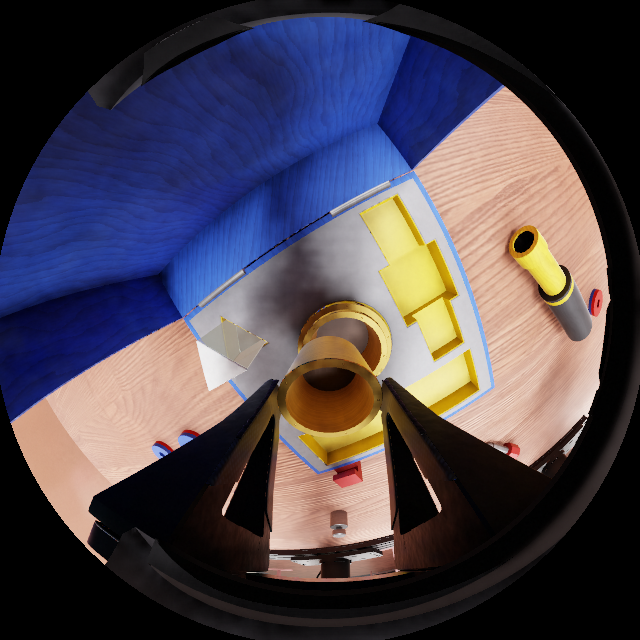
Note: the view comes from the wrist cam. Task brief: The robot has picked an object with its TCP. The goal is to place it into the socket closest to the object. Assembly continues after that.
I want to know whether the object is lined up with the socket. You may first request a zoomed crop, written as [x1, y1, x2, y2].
[220, 230, 420, 430]
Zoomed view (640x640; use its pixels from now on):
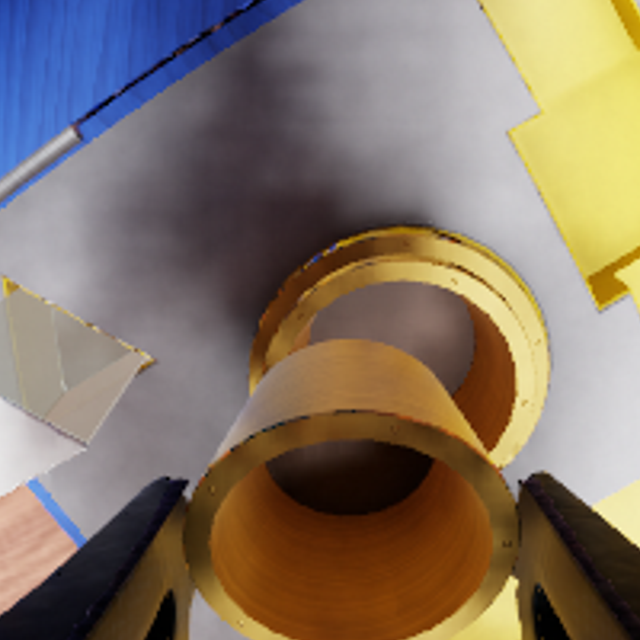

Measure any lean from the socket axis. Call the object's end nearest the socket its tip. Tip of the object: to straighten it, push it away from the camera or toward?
Away

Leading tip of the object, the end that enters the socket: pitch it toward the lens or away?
Away

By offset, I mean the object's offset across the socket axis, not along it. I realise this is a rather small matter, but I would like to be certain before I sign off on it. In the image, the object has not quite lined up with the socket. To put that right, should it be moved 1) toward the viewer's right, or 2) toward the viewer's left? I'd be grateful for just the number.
1

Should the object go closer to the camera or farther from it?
Farther

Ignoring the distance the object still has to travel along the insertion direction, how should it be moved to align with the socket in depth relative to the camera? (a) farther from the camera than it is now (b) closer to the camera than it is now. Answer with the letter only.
a

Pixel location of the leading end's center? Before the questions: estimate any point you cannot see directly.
[349, 433]

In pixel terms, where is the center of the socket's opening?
[400, 395]

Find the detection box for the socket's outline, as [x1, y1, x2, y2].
[282, 281, 517, 494]

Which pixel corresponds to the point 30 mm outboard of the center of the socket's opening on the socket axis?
[413, 483]

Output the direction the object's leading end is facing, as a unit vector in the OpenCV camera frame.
[0.02, -0.35, 0.94]

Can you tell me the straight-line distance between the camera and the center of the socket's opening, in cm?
13.1 cm

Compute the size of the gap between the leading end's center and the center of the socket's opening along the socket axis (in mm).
15.1 mm

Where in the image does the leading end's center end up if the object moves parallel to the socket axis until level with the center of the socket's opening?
[349, 394]

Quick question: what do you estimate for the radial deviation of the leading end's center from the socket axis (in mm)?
9.3 mm
